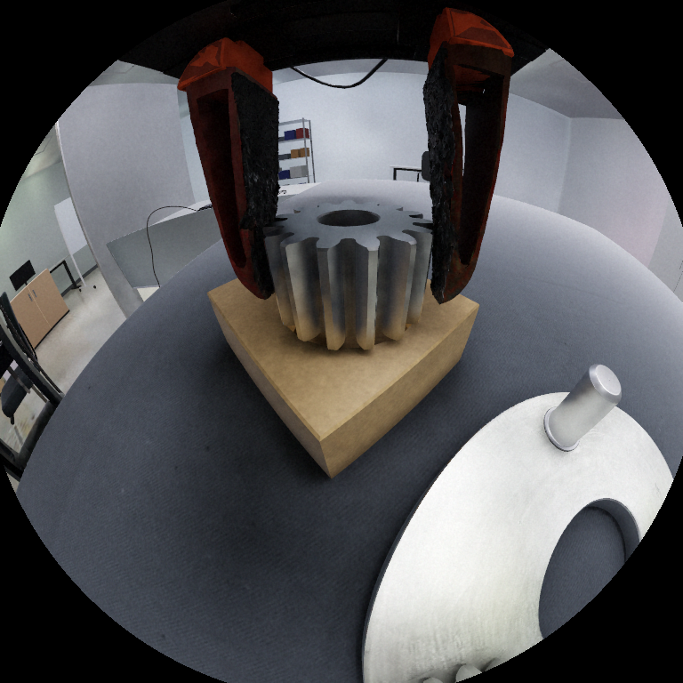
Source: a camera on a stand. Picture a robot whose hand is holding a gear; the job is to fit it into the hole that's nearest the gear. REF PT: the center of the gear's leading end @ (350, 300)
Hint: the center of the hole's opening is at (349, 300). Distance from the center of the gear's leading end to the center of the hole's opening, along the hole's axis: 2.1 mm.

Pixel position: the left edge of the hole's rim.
(282, 303)

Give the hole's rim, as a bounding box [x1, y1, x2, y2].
[281, 269, 418, 347]

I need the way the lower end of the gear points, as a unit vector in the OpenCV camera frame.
[0.04, 0.72, 0.70]

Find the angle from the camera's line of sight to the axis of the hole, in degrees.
57

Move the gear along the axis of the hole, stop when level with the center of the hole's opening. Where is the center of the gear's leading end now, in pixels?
(350, 306)

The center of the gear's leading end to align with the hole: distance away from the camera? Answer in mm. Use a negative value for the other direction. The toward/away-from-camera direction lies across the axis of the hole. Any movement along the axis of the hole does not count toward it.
3

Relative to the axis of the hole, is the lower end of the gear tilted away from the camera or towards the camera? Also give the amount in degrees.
1 degree away

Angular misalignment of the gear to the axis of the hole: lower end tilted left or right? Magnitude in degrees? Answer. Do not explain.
0 degrees

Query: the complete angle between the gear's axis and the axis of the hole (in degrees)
1
